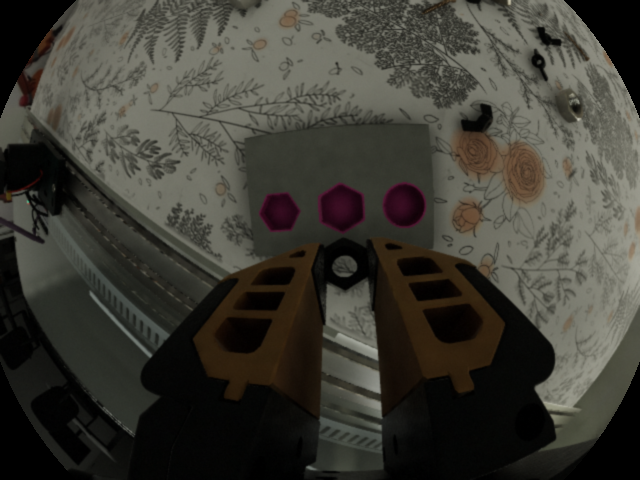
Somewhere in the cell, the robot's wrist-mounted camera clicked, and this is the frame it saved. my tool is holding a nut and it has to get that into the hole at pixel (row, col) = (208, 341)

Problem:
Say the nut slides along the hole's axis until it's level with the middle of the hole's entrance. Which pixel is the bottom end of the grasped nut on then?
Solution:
(345, 251)
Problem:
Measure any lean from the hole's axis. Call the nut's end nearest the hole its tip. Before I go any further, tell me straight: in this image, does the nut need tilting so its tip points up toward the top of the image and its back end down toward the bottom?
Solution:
Yes
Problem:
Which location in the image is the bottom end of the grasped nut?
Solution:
(344, 268)
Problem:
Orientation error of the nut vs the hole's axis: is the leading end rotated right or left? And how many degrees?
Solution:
Right, 1.3°
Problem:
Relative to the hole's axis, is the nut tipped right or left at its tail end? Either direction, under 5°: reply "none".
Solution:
none
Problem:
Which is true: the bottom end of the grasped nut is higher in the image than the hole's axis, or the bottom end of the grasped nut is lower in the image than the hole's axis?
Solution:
Lower
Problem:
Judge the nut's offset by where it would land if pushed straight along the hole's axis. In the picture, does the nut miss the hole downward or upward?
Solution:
It misses downward in the picture.
